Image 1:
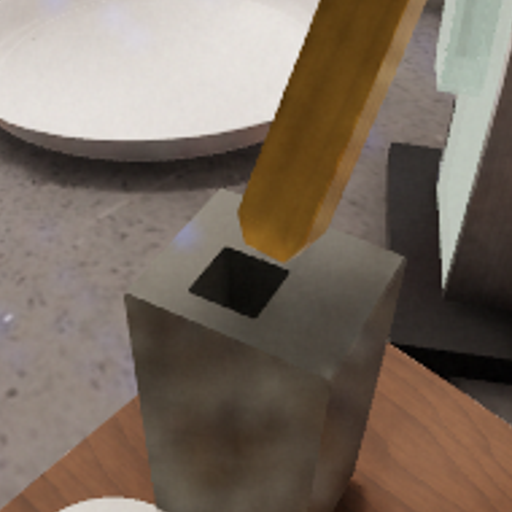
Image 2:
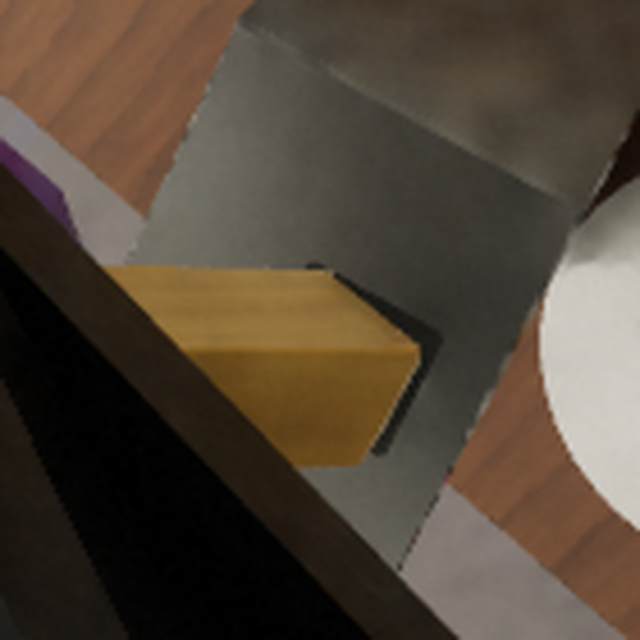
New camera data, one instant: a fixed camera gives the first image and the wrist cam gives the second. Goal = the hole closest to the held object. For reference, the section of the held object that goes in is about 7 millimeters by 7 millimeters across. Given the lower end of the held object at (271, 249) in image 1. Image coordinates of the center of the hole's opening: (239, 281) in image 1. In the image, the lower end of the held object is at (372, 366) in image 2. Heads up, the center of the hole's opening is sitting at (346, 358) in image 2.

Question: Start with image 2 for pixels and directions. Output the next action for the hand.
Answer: Swing the held object's rear end 21 deg to the right and 17 deg toward the bottom of the picture, pivoting on its leading end. Move the held object 3.3 mm to the left and 3.3 mm toward the bottom of the picture. Then slide it straight in.
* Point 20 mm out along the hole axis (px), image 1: (241, 122)
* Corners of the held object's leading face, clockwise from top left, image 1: (233, 242), (256, 230), (307, 256), (287, 270)
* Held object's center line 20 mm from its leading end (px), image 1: (352, 54)
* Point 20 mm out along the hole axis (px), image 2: (241, 519)
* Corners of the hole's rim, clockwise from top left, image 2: (309, 258), (446, 334), (383, 459), (249, 382)
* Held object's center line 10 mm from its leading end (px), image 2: (256, 368)
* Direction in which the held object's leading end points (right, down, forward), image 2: [0.64, 0.18, 0.74]
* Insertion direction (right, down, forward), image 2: [0.35, -0.14, 0.93]
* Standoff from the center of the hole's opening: 8.0 mm
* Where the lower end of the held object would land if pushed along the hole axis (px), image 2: (409, 308)
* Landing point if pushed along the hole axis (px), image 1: (268, 306)

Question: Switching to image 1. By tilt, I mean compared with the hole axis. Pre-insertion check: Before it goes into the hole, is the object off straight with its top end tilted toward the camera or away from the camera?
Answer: Its top end is tilted 21° away from the camera.

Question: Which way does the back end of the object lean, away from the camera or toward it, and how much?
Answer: Away from the camera, 21 degrees.

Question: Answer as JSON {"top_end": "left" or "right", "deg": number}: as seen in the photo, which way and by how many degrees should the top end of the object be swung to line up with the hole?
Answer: {"top_end": "left", "deg": 18}

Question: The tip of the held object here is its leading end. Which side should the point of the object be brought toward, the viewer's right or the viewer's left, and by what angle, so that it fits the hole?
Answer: The viewer's right, 18°
